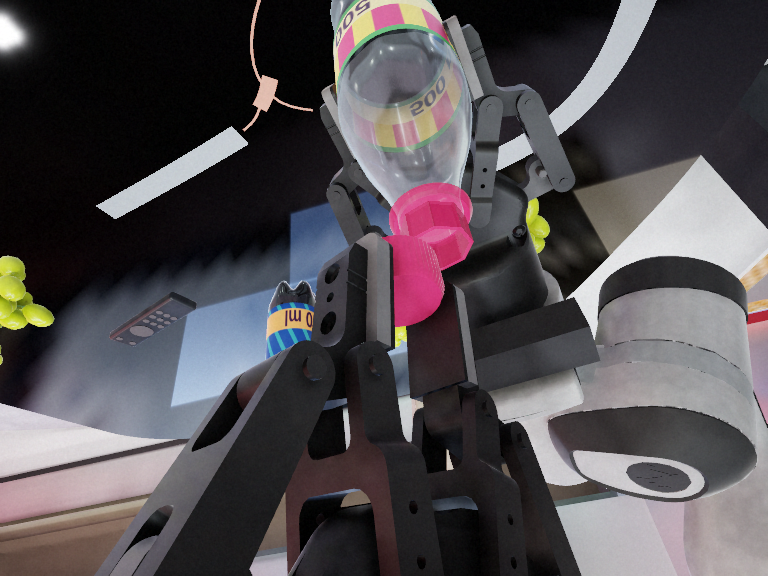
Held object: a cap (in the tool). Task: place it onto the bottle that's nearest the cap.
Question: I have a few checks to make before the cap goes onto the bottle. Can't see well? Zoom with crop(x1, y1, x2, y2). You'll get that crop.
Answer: crop(230, 120, 520, 410)
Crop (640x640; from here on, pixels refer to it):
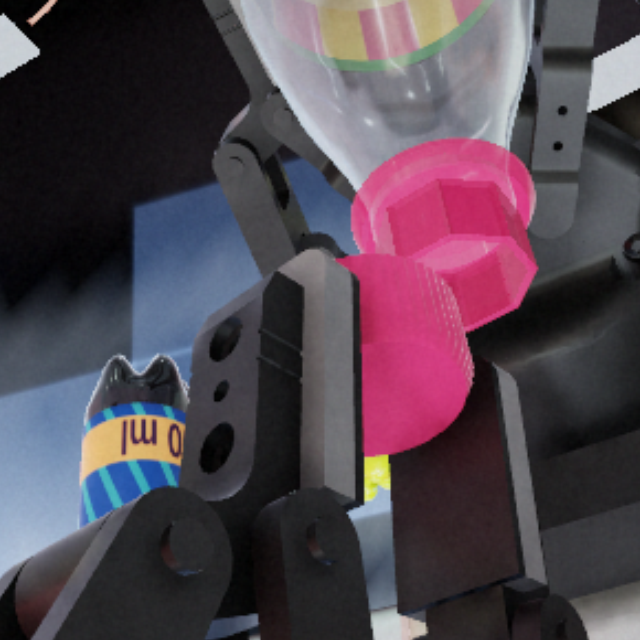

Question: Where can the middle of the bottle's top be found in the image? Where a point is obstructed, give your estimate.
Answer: (461,286)

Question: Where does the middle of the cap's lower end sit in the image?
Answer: (362,324)

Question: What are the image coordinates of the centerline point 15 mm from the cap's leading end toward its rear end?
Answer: (375,398)

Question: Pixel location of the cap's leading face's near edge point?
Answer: (342,256)

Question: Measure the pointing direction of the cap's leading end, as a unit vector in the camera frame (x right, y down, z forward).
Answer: [-0.11, -0.76, 0.64]

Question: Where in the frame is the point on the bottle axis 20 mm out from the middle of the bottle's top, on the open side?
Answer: (486,386)

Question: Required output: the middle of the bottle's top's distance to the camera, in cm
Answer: 15.3 cm

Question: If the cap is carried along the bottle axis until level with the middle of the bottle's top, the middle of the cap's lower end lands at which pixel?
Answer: (357,298)

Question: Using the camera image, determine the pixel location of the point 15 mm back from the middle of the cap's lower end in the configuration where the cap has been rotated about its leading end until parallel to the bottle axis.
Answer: (375,402)

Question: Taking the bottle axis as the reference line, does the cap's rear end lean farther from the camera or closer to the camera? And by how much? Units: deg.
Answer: Closer, 4.2 deg

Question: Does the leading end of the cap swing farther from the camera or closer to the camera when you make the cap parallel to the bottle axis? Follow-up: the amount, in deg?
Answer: Closer, 4.2 deg

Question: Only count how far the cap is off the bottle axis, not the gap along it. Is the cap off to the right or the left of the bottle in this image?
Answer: The left

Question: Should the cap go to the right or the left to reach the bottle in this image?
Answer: The right
